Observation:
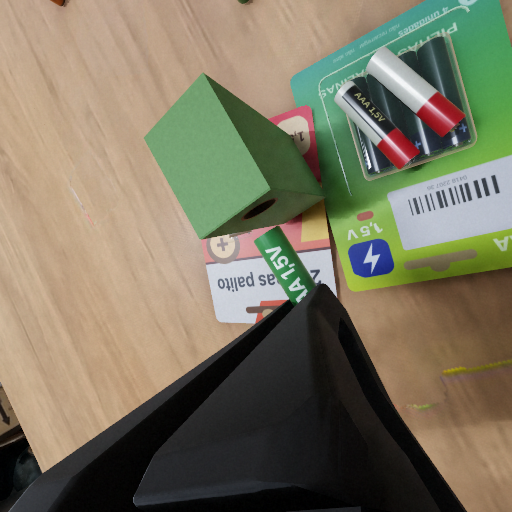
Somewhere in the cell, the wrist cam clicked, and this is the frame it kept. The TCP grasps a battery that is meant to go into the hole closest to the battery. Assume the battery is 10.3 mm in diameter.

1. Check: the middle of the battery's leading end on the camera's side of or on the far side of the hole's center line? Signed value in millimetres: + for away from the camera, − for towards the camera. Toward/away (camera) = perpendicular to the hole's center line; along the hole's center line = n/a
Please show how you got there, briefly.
Leading end at (265, 232), hole at (259, 209)
Gap along the axis ≈ 7.8 mm
Pushed straight in, it lands at (254, 212)
Its miss has a component of 0.3 px away from the camera
Scale that way ≈ 0.6 px/mm
Offset = 0.3 / 0.6 = 0.5 mm
Final answer: 0.5

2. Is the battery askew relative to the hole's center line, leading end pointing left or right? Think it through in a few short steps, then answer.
Leading end at (265, 232)
20 mm back along its center line: (297, 283)
If it were straight, that would be at (295, 284)
The difference has a component of 2.3 px right
At about 3.0 px/mm, that's 2.3 / 3.0 = 0.8 mm
Its tail end leans asin(0.8 / 20) = 2° that way, so its leading end points left
Final answer: left

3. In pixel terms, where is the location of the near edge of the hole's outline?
(257, 205)

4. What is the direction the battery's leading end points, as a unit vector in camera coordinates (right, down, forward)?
[-0.53, -0.85, -0.01]

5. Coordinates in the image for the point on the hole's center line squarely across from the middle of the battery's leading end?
(271, 229)
